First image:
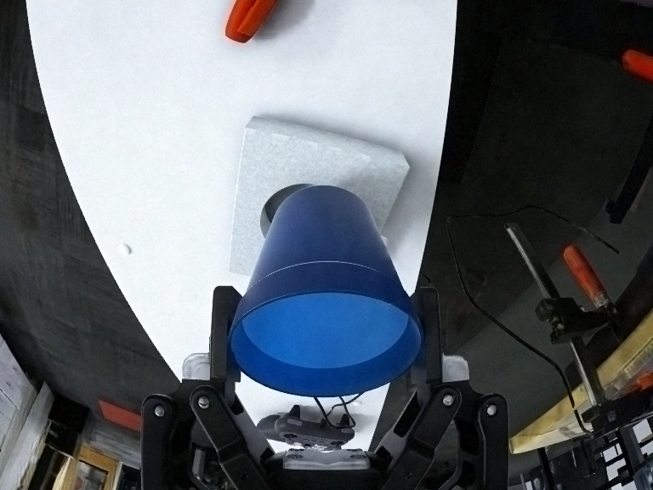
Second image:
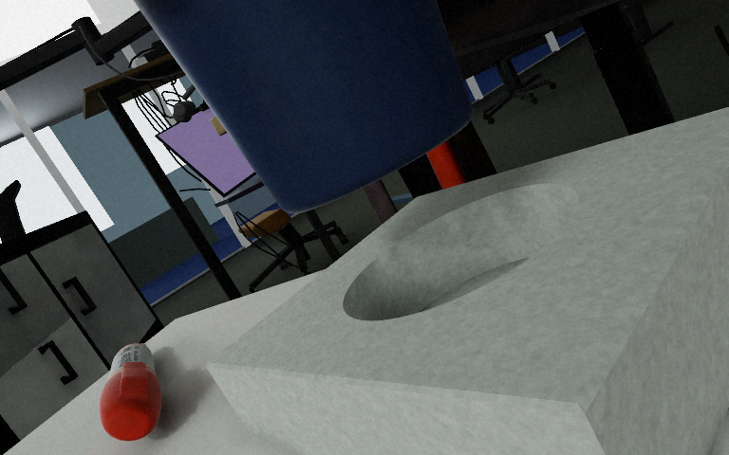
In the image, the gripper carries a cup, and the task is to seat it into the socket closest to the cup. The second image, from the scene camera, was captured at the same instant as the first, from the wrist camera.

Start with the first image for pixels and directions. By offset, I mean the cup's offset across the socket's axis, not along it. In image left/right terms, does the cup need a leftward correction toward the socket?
Yes

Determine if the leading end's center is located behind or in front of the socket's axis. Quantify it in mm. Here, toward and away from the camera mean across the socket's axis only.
16 mm in front

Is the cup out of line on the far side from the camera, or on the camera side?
On the camera side, 16 mm.
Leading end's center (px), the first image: (323, 227)
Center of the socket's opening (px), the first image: (306, 225)
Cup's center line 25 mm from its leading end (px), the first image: (323, 256)
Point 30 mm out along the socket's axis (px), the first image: (304, 254)
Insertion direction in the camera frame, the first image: [0.00, -0.62, 0.79]
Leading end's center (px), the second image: (379, 165)
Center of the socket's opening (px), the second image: (452, 245)
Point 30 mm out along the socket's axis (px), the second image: (395, 137)
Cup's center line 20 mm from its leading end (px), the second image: (344, 98)
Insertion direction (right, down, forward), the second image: [0.48, 0.85, 0.20]
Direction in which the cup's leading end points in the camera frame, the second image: [0.46, 0.86, 0.20]
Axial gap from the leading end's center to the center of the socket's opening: 24 mm
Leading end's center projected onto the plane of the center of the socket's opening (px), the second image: (420, 241)
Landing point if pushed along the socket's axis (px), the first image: (323, 205)

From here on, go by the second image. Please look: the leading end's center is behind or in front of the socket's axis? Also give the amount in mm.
17 mm behind

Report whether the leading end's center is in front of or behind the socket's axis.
Behind
